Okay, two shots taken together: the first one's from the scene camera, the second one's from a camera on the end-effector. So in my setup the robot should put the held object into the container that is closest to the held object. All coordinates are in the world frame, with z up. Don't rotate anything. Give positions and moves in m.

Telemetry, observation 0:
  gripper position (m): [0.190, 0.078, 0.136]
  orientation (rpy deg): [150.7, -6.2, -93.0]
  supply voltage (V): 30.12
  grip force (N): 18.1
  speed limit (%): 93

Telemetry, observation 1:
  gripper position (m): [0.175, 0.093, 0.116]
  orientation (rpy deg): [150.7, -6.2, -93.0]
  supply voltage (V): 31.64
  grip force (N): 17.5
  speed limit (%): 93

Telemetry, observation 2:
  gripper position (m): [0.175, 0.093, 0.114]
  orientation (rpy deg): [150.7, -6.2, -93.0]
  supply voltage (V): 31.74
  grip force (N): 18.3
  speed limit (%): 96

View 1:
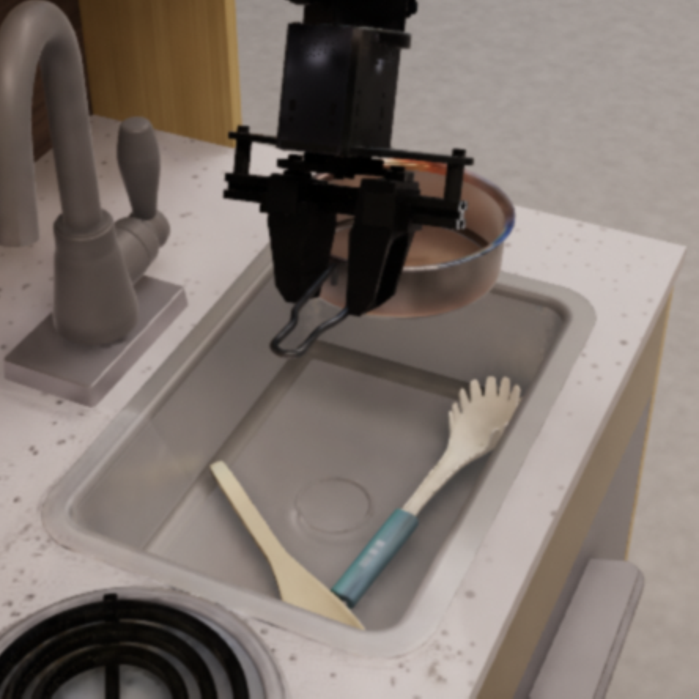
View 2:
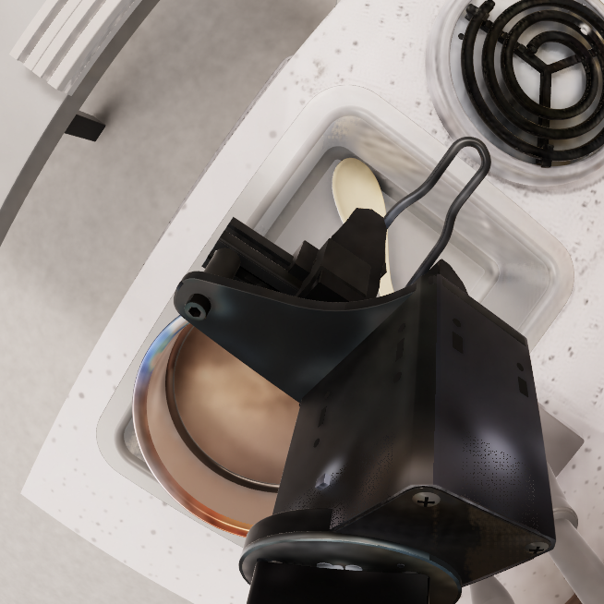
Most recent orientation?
[150.7, -6.2, -93.0]
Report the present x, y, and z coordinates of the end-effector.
[0.175, 0.093, 0.114]
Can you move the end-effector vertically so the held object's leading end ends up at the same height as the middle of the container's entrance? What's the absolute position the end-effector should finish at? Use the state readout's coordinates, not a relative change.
[0.175, 0.093, 0.027]
